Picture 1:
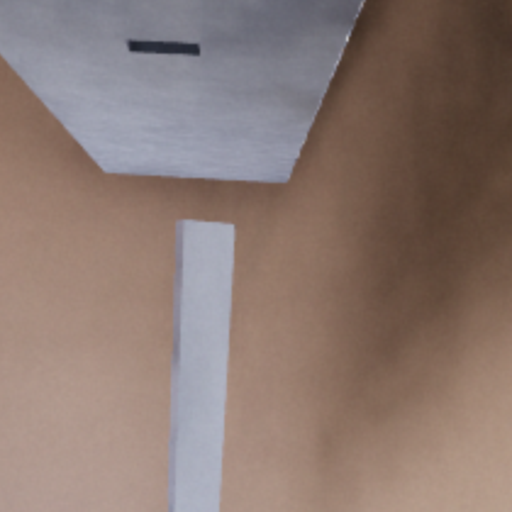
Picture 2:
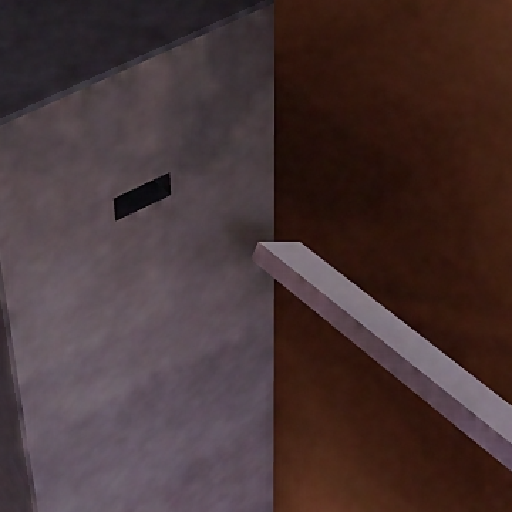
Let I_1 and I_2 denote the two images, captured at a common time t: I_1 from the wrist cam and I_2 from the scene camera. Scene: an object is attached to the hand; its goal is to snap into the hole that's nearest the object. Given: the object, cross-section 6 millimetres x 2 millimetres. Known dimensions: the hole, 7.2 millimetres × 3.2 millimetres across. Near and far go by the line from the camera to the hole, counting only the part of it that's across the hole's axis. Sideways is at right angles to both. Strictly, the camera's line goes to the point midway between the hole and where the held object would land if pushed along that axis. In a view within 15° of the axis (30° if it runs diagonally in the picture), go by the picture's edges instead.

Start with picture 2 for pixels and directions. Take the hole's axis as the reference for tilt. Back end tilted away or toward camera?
away
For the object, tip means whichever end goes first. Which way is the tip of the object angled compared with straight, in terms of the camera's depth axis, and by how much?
Toward the camera, 2°
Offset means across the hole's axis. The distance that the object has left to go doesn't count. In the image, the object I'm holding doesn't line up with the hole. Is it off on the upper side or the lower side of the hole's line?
upper
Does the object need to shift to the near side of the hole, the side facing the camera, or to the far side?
near
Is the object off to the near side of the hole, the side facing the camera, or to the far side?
far
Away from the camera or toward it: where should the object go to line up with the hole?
Toward it
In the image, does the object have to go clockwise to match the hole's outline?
No.
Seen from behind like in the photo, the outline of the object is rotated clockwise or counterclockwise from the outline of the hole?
clockwise
